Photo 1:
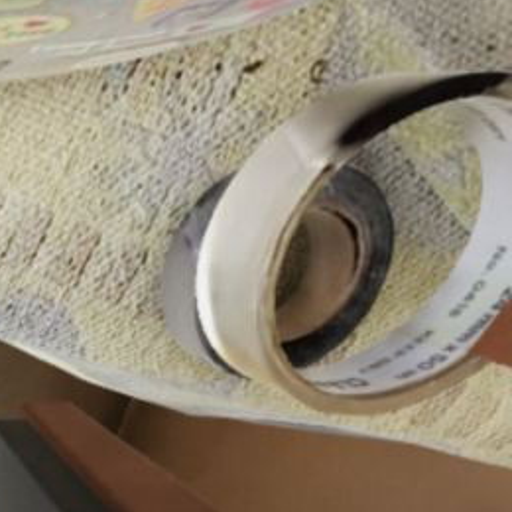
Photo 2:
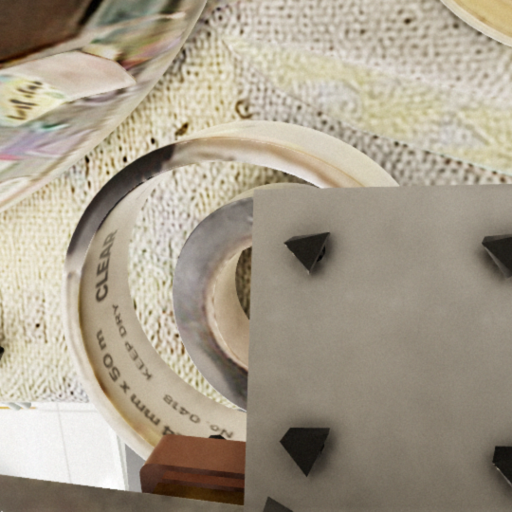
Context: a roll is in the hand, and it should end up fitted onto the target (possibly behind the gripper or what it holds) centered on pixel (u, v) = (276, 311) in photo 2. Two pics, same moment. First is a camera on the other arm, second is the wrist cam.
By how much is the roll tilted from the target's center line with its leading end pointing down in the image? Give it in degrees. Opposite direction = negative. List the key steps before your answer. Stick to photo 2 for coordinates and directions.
Leading end at (262, 282)
20 mm back along its center line: (242, 311)
If it were straight, that would be at (241, 306)
The difference has a component of 4.0 px down in the image
At about 3.86 px/mm, that's 4.0 / 3.86 = 1.0 mm
Its tail end leans asin(1.0 / 20) = 3° that way, so its leading end points up in the image
Answer: -3
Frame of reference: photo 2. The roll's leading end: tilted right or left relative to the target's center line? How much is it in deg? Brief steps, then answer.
Leading end at (262, 282)
20 mm back along its center line: (242, 311)
If it were straight, that would be at (241, 306)
The difference has a component of 1.3 px right
At about 3.87 px/mm, that's 1.3 / 3.87 = 0.3 mm
Its tail end leans asin(0.3 / 20) = 1° that way, so its leading end points left
Answer: 1° left
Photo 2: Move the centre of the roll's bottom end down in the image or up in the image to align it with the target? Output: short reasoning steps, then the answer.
Leading end at (262, 282), target at (276, 311)
Gap along the axis ≈ 12.0 mm
Pushed straight on, it lands at (272, 270)
Its miss has a component of 41.2 px up in the image
Scale that way ≈ 3.22 px/mm
Offset = 41.2 / 3.22 = 12.8 mm
Answer: Down
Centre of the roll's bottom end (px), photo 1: (345, 241)
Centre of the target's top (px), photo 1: (294, 277)
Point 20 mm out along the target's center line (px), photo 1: (343, 287)
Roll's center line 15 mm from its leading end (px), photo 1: (386, 250)
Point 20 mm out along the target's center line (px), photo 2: (259, 337)
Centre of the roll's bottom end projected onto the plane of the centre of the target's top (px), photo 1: (315, 237)
